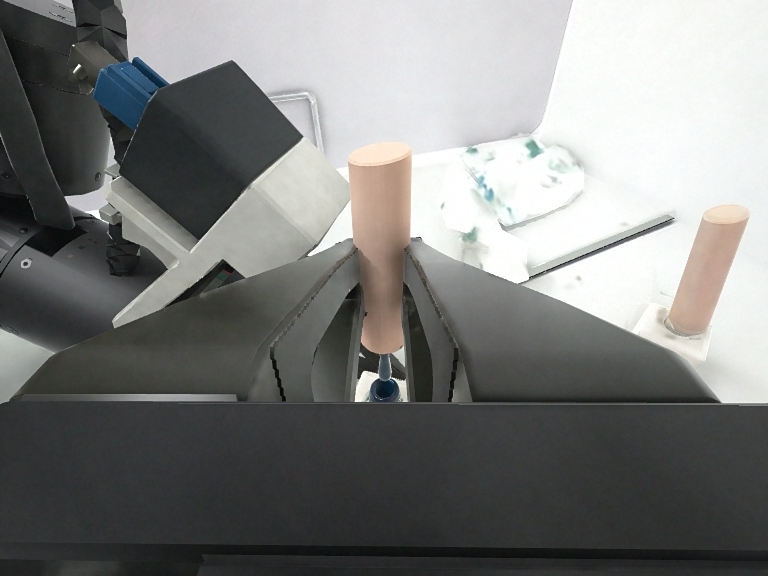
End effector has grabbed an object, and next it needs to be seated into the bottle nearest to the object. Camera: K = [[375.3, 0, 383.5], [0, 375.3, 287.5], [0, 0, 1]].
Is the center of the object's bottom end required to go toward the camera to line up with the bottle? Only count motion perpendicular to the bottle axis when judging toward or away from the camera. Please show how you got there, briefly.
Lower end at [385, 377], bottle at [384, 388]
Gap along the axis ≈ 9.8 mm
Pushed straight in, it lands at [385, 392]
Its miss has a component of 4.0 px toward the camera
Scale that way ≈ 2.29 px/mm
Offset = 4.0 / 2.29 = 1.7 mm
Answer: no
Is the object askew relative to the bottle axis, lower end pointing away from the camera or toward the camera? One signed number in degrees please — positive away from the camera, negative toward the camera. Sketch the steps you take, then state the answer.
Lower end at [385, 377]
50 mm back along its center line: [382, 276]
If it were straight, that would be at [383, 273]
The difference has a component of 3.1 px toward the camera
At about 2.41 px/mm, that's 3.1 / 2.41 = 1.3 mm
Its top leans asin(1.3 / 50) = 1° that way, so its lower end points away from the camera
Answer: 1
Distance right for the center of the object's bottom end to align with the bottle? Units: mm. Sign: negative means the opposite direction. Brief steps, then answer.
Lower end at [385, 377], bottle at [384, 388]
Gap along the axis ≈ 9.8 mm
Pushed straight in, it lands at [385, 392]
Its miss has a component of 0.5 px right
Scale that way ≈ 2.6 px/mm
Offset = 0.5 / 2.6 = 0.2 mm
Answer: -0.2
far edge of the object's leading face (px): [384, 372]
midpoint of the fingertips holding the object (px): [382, 259]
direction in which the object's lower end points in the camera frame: [0.01, 0.71, 0.70]
